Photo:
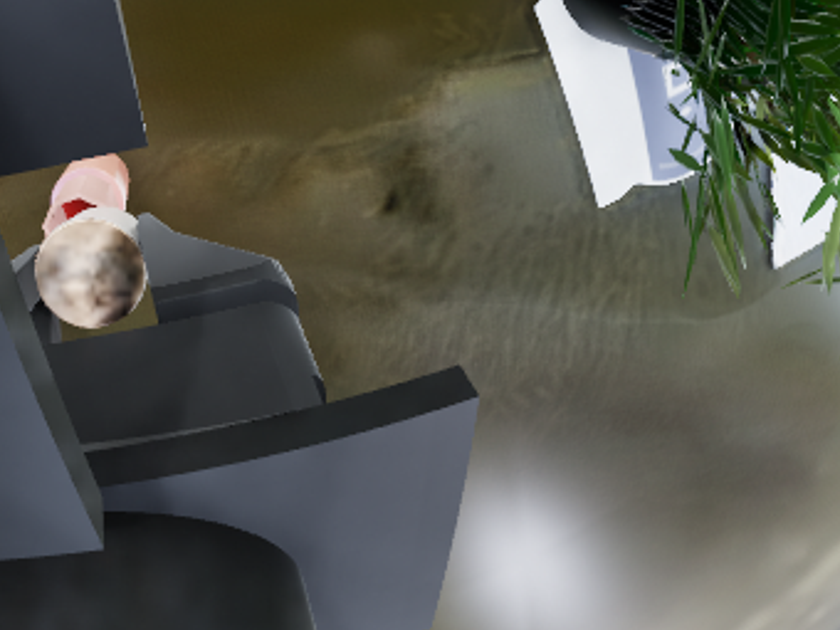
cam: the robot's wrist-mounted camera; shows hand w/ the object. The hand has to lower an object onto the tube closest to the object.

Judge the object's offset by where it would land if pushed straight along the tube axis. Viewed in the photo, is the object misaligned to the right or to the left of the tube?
Right
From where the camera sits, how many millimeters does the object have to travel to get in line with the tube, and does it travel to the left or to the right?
9 mm, to the left
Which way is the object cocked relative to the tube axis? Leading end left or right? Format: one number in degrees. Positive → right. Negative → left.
4
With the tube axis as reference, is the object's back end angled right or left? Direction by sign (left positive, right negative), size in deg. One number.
4
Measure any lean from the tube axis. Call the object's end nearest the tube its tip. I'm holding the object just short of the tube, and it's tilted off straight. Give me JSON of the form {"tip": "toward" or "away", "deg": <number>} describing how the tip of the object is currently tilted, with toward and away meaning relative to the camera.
{"tip": "away", "deg": 8}
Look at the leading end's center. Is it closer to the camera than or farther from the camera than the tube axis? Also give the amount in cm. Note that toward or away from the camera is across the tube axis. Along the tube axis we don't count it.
0.3 cm farther
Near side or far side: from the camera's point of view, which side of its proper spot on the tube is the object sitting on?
Far side
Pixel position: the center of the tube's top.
(78, 228)
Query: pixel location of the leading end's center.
(104, 252)
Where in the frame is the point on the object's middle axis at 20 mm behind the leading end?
(97, 263)
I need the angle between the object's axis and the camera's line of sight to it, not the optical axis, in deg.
10
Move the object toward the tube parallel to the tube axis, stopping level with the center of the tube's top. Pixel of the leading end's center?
(106, 245)
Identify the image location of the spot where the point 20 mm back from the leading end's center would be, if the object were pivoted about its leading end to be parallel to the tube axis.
(100, 274)
